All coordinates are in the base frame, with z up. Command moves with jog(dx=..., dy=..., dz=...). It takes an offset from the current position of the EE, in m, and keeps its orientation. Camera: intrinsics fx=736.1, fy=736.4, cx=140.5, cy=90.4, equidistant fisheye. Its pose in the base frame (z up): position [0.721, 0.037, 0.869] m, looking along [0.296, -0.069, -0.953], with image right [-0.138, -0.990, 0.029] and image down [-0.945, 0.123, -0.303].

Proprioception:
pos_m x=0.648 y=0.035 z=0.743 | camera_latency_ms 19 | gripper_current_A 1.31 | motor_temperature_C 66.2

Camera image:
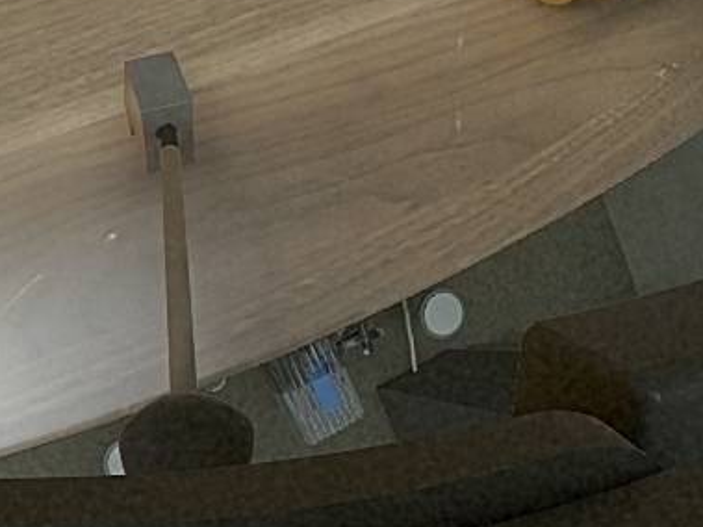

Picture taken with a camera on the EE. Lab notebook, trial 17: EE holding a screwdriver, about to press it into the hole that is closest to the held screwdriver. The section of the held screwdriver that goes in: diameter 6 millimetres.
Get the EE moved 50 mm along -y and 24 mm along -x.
jog(dx=-0.024, dy=-0.050, dz=0.000)
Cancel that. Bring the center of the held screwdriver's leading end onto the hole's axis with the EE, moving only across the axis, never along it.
jog(dx=-0.003, dy=0.000, dz=-0.006)
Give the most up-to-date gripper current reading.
1.31 A
